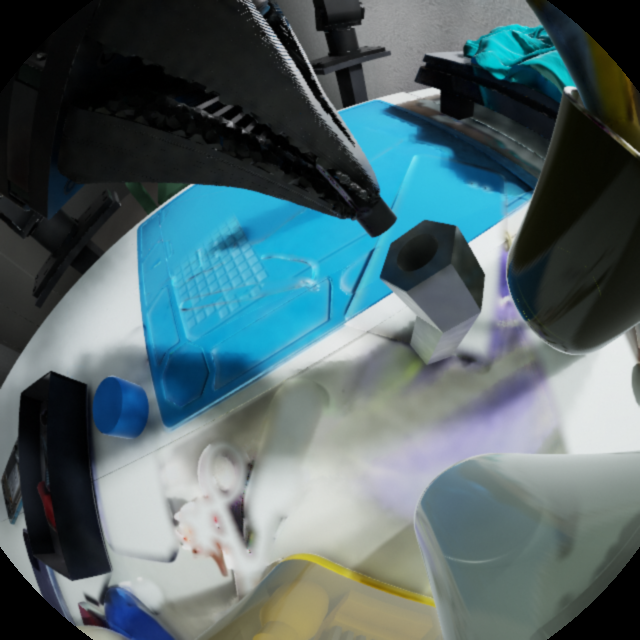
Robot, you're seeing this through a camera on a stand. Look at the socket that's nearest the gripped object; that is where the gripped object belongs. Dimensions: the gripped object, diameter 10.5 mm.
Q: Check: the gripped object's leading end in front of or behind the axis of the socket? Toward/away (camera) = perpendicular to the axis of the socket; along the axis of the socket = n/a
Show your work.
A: Leading end at (383, 226), socket at (416, 251)
Gap along the axis ≈ 8.8 mm
Pushed straight in, it lands at (399, 244)
Its miss has a component of 16.8 px away from the viewer
Scale that way ≈ 1.8 px/mm
Offset = 16.8 / 1.8 = 9.3 mm
Final answer: behind
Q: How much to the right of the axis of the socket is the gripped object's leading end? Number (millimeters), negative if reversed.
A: -2.7
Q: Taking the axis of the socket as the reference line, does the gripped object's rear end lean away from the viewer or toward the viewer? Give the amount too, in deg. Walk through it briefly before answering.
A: Leading end at (383, 226)
10 mm back along its center line: (363, 202)
If it were straight, that would be at (362, 204)
The difference has a component of 2.1 px away from the viewer
At about 1.22 px/mm, that's 2.1 / 1.22 = 1.7 mm
Its rear end leans asin(1.7 / 10) = 10° that way, so its leading end points toward the viewer
Final answer: away, 10 degrees
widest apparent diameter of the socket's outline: 48 px
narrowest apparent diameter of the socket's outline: 29 px
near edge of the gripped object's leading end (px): (387, 230)
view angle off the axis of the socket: 54 degrees
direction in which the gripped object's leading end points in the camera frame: [0.68, 0.62, 0.39]
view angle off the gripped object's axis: 72 degrees
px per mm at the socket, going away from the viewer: 2.0
